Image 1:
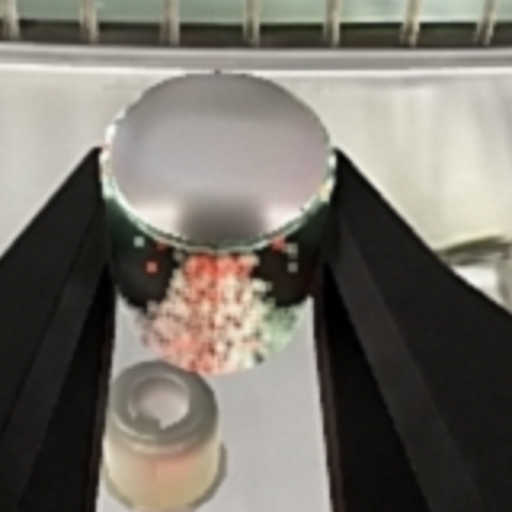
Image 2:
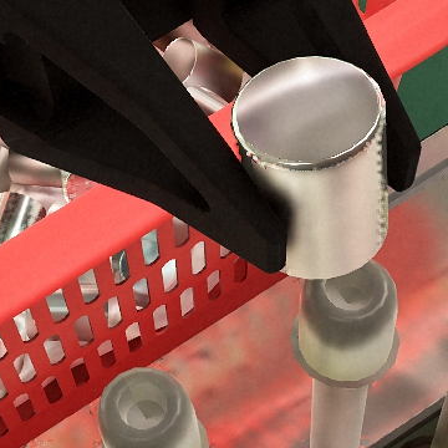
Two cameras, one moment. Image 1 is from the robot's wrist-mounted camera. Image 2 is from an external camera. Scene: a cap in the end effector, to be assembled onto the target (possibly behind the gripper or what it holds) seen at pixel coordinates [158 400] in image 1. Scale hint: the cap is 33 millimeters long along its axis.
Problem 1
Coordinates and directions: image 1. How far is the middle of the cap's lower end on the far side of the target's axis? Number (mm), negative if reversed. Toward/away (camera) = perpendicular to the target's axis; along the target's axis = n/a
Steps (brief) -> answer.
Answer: Image 1: lower end at [214, 289], target at [158, 400]
Image 2: lower end at [317, 222], target at [349, 287]
Let g be the gap along the axis, d the offset away from image 1's camera, and s the offset to the right in image 1
s ≈ 8.5 mm
In image 1 it looks 15.1 mm out along the axis: 0.46 g + 0.89 d - 0.06 s = 15.1
In image 2 it looks 11.5 mm out along the axis: 0.47 g - 0.64 d - 0.6 s = 11.5
Solving: g = 34.7 mm, d = -0.4 mm
Final answer: -0.4
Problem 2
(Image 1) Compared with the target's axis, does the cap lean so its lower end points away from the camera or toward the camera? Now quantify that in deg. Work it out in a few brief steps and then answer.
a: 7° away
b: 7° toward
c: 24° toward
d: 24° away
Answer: Lower end at [214, 289]
30 mm back along its center line: [217, 162]
If it were straight, that would be at [219, 138]
The difference has a component of 22.8 px toward the camera
At about 6.39 px/mm, that's 22.8 / 6.39 = 3.6 mm
Its tail end leans asin(3.6 / 30) = 7° that way, so its lower end points away from the camera
Final answer: a
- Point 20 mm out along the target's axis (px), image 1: [154, 342]
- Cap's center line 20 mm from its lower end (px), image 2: [310, 154]
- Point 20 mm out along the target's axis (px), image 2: [352, 239]
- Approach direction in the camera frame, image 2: [0.18, 0.51, 0.84]
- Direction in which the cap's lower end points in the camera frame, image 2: [0.23, 0.60, 0.77]
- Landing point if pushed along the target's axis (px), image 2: [316, 307]
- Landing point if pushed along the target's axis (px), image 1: [209, 402]
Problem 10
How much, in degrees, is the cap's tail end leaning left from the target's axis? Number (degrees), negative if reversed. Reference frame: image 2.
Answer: 4
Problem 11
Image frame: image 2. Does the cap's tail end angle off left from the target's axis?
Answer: Yes
